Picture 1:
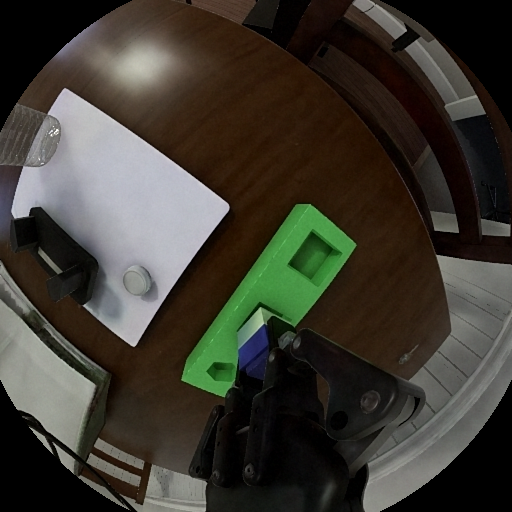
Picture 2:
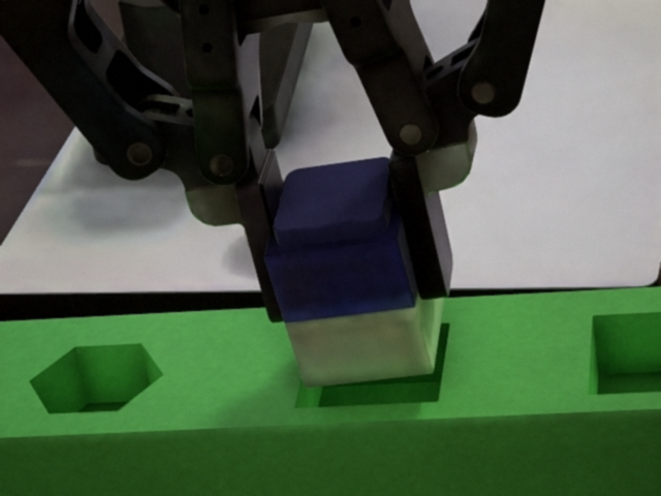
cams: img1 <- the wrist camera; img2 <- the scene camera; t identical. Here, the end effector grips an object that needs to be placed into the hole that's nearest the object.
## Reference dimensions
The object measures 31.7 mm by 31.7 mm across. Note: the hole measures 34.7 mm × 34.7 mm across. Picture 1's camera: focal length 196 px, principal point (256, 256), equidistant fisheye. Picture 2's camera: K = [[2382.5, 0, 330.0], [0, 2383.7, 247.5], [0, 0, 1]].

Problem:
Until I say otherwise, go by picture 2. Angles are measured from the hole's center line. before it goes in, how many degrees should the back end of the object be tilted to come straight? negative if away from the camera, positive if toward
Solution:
-3.2°
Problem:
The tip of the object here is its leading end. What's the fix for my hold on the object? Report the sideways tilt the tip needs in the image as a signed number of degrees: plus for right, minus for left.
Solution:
-6.2°
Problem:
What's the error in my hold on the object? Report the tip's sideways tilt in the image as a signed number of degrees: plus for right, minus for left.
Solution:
6.2°
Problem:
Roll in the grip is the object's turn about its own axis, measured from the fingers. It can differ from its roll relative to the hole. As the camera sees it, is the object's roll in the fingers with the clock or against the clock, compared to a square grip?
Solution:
with the clock
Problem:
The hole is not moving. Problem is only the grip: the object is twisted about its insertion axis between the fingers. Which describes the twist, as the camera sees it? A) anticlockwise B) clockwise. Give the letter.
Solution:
B
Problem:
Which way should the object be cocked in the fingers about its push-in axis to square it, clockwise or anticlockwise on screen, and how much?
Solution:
anticlockwise, 2.1°
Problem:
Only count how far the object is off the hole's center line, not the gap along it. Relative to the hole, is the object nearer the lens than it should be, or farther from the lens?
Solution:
Farther
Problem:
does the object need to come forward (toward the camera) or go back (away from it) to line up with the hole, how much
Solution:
forward, 1.8 mm
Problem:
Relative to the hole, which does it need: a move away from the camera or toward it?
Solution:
toward
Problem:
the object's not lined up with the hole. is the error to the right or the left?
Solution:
to the right
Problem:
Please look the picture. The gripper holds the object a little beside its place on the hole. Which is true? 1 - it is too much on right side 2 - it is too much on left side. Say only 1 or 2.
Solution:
1
